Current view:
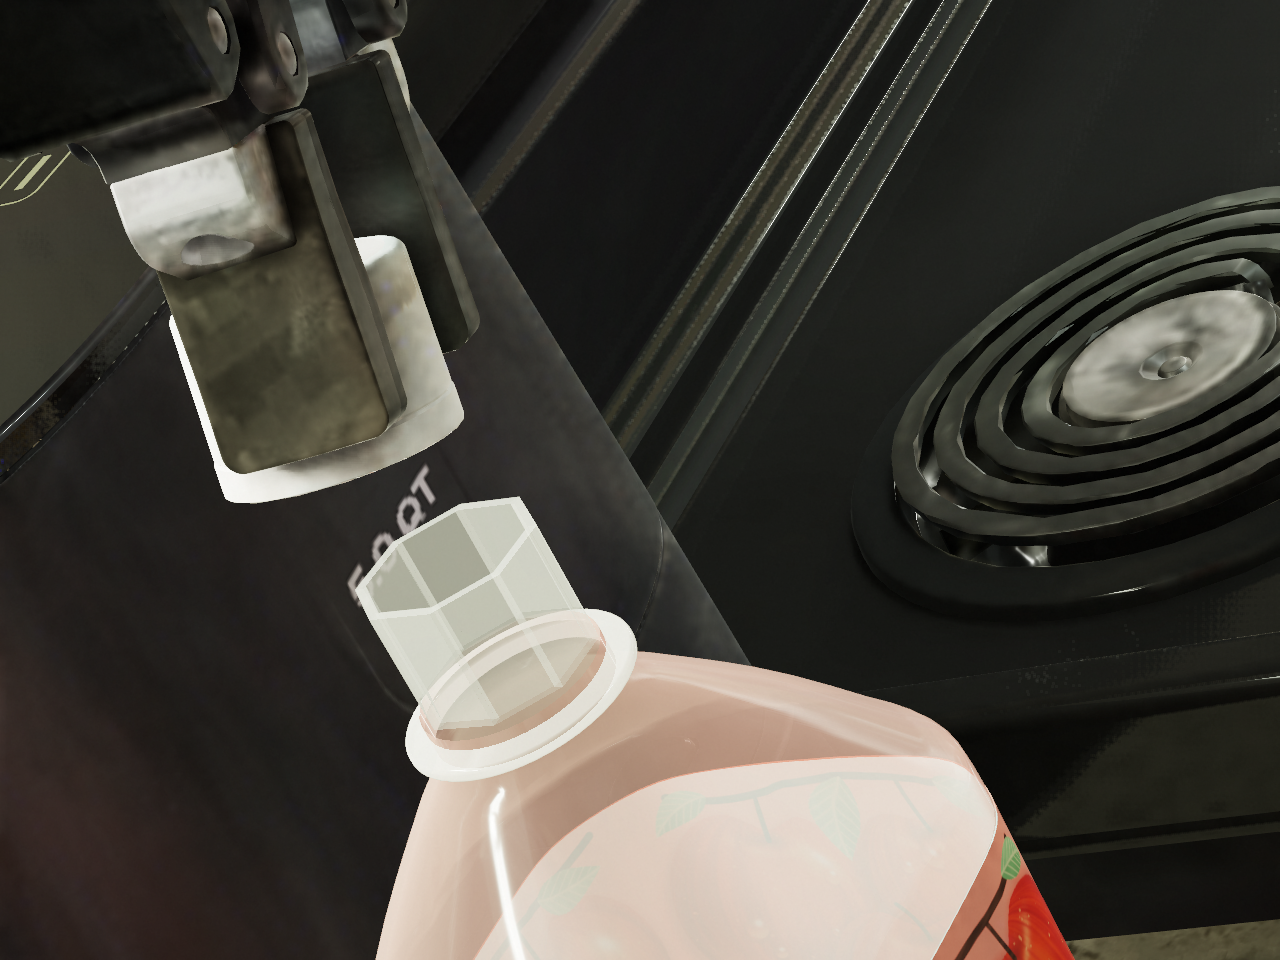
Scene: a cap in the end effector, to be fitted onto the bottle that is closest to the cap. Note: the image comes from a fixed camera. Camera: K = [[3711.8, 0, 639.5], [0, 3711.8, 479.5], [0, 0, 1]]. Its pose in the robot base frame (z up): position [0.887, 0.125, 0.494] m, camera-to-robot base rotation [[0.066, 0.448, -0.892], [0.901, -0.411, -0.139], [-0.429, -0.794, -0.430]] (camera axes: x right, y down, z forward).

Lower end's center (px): [344, 456]
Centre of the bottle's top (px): [445, 557]
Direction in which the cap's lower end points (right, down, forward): [0.30, 0.93, 0.23]
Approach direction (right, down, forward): [0.43, 0.79, 0.43]
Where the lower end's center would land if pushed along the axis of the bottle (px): [421, 587]
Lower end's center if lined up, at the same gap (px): [370, 425]
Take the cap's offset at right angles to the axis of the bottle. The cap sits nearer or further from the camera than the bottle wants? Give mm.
Nearer, 4.2 mm.
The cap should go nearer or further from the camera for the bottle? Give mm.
Further, 4.2 mm.
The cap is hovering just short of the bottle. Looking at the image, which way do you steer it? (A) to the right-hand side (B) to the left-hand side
A
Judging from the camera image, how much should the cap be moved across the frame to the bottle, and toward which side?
4.5 mm toward the right
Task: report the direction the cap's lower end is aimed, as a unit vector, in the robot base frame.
[0.23, -0.14, -0.96]
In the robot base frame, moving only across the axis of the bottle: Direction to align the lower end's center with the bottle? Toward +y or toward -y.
+y
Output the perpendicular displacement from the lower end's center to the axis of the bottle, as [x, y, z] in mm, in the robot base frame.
[-5.1, 3.4, 0.0]
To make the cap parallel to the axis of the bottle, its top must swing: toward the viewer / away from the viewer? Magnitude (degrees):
Toward, 11°
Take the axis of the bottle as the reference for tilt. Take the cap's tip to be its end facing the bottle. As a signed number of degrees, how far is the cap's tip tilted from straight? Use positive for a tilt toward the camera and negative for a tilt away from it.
+11°
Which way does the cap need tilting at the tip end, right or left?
Right
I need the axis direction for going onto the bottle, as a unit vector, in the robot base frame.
[0.00, 0.00, -1.00]
